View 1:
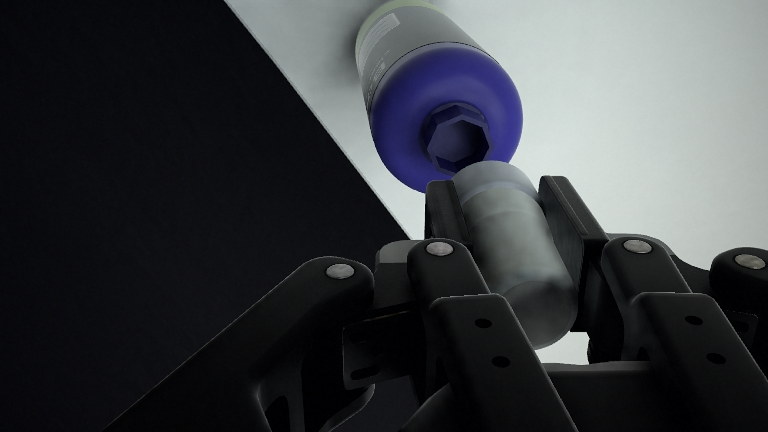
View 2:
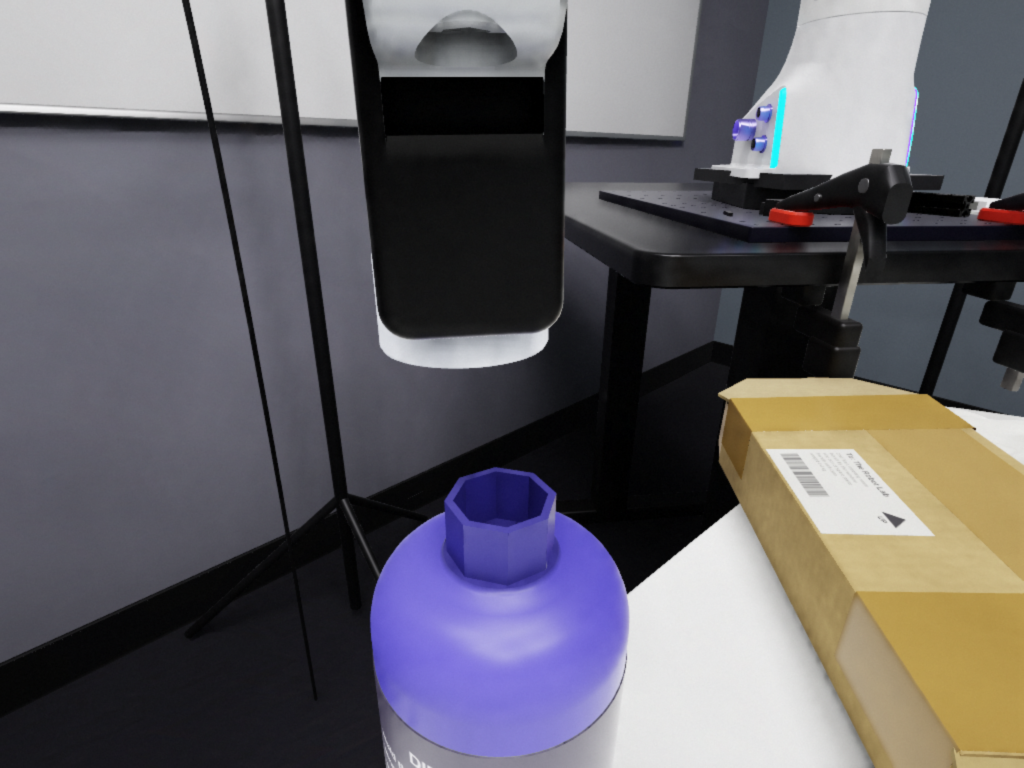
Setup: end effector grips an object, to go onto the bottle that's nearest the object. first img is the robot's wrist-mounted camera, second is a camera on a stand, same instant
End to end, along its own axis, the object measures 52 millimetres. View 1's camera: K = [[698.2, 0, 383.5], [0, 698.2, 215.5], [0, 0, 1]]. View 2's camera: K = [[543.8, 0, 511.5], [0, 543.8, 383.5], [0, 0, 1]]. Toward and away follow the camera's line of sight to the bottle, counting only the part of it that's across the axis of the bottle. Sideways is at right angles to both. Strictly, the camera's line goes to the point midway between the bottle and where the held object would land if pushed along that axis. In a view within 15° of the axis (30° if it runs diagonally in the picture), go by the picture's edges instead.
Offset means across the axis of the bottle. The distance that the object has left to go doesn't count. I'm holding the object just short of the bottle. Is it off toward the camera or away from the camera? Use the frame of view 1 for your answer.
It's off away from the camera.
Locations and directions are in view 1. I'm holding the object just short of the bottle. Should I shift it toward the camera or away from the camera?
I should shift it toward the camera.
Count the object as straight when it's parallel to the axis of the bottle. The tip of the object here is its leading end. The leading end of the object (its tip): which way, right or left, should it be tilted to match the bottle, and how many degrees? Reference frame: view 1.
Left, 3°
